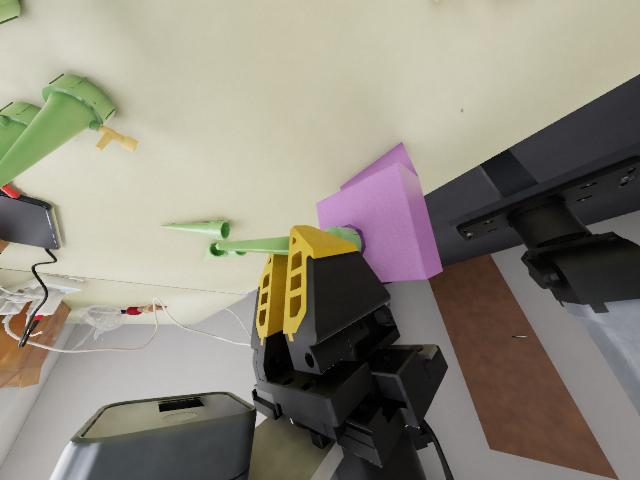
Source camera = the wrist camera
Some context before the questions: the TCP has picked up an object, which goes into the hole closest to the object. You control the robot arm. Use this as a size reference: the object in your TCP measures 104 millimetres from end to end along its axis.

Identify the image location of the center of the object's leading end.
(347, 244)
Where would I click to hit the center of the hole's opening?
(347, 244)
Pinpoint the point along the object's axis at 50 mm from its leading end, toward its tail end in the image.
(300, 245)
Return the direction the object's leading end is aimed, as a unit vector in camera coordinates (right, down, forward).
[0.77, 0.01, 0.64]
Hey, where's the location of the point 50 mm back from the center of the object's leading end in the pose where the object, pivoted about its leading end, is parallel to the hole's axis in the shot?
(305, 245)
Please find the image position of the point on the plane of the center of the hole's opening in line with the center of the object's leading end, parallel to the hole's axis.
(350, 244)
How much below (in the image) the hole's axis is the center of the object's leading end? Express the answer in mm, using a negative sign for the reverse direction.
0.4
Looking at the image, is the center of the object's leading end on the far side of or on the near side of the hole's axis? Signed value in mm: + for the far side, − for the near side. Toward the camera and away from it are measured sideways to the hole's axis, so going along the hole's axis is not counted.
-2.8
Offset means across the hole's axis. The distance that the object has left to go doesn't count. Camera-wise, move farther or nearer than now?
Farther
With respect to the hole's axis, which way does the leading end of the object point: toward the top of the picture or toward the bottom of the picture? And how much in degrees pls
0°
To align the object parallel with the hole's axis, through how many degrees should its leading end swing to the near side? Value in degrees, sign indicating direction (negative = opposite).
-6
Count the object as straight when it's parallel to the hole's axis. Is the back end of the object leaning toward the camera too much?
No
